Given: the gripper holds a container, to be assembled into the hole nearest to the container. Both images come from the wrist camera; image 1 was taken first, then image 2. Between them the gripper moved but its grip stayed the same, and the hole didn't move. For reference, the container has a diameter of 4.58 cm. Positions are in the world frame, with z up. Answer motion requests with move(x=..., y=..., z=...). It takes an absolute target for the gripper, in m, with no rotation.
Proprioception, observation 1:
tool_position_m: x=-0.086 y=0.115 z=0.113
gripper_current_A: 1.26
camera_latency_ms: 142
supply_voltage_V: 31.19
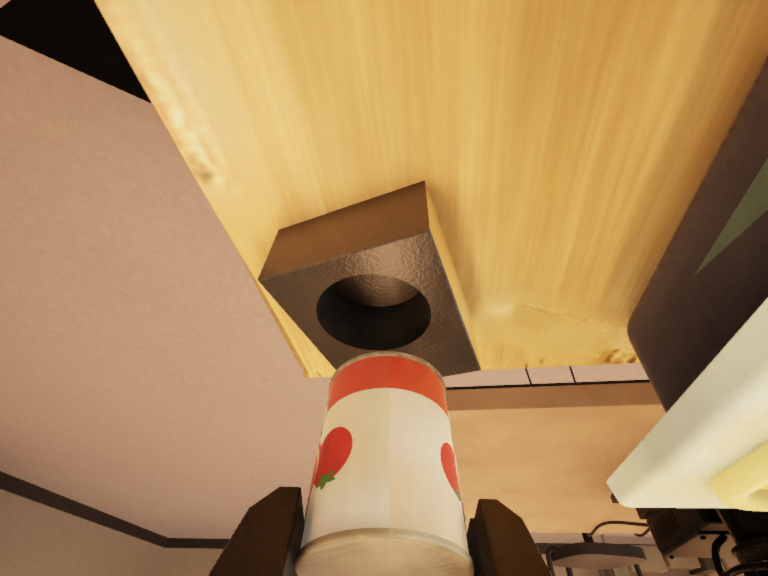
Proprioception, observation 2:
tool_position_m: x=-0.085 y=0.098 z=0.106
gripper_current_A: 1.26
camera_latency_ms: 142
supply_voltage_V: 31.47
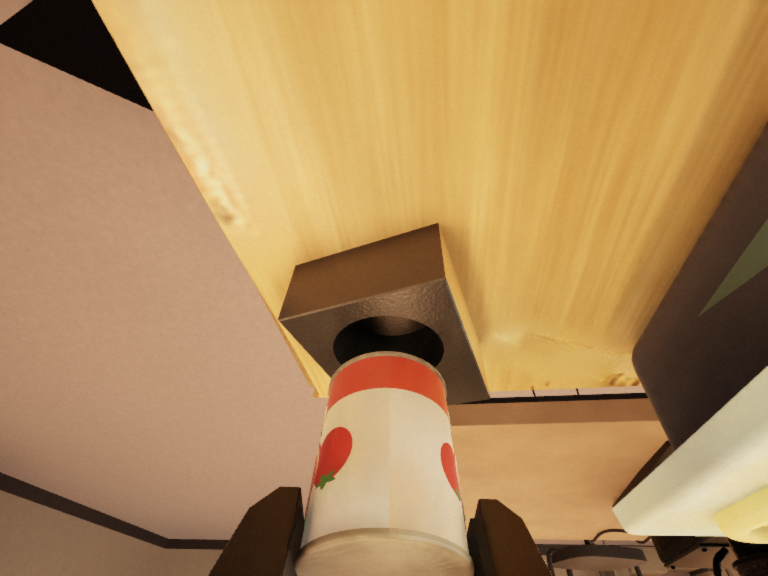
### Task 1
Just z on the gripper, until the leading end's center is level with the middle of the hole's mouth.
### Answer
move(x=-0.085, y=0.098, z=0.087)

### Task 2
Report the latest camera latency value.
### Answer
142 ms

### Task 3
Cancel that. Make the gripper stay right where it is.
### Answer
move(x=-0.085, y=0.098, z=0.106)
